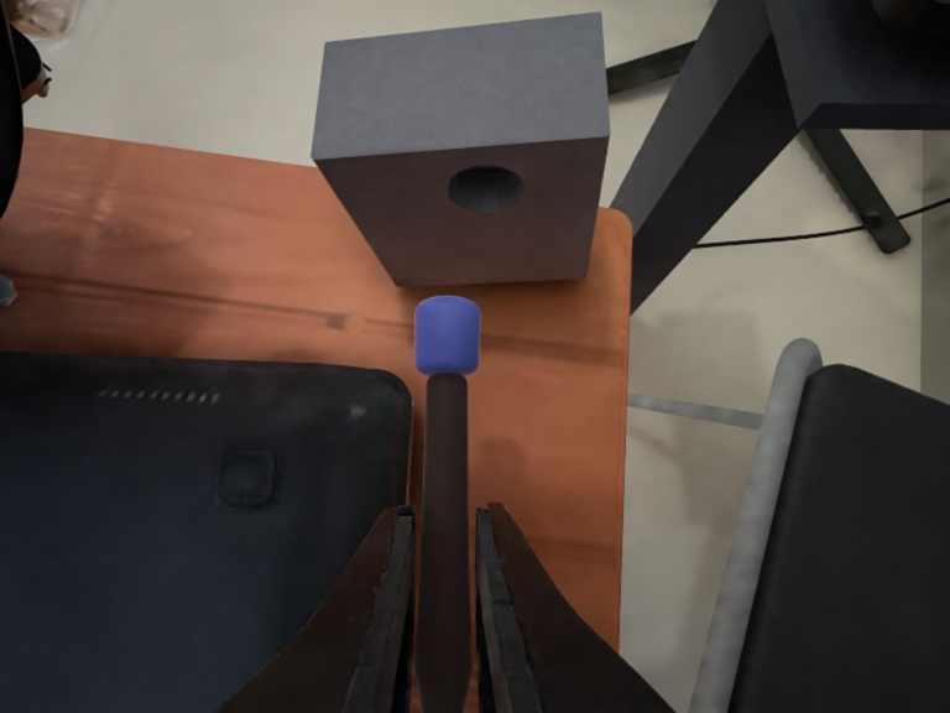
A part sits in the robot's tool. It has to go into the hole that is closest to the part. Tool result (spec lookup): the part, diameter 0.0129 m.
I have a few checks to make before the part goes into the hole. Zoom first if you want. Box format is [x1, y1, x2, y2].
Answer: [140, 30, 700, 590]
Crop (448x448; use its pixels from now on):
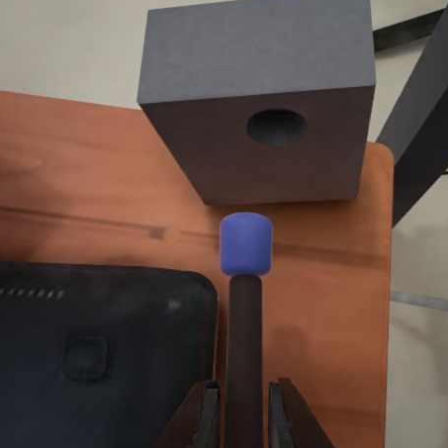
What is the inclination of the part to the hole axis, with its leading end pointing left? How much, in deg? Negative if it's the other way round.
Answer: 1
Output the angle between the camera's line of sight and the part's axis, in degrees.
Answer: 74 degrees
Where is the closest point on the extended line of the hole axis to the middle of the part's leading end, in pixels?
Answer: (275, 224)
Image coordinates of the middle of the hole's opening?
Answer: (276, 128)
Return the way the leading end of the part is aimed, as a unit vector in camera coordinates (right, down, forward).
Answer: [0.00, -0.98, 0.18]
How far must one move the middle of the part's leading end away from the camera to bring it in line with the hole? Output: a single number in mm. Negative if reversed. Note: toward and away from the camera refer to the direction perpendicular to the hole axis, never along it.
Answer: 4.5
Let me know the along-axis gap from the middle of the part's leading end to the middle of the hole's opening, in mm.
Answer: 28.9 mm
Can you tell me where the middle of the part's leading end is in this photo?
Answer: (246, 217)
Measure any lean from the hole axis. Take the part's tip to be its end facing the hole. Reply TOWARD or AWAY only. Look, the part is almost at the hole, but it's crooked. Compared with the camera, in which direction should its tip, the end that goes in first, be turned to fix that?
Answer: AWAY
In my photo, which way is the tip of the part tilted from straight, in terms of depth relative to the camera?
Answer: Toward the camera
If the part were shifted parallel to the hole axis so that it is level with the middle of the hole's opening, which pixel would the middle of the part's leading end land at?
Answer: (249, 117)
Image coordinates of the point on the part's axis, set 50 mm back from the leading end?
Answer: (243, 429)
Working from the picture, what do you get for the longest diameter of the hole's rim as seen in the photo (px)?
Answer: 62 px
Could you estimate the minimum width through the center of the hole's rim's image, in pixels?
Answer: 37 px
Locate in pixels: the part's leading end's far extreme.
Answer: (247, 223)
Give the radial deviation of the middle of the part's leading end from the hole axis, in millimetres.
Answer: 8.8 mm
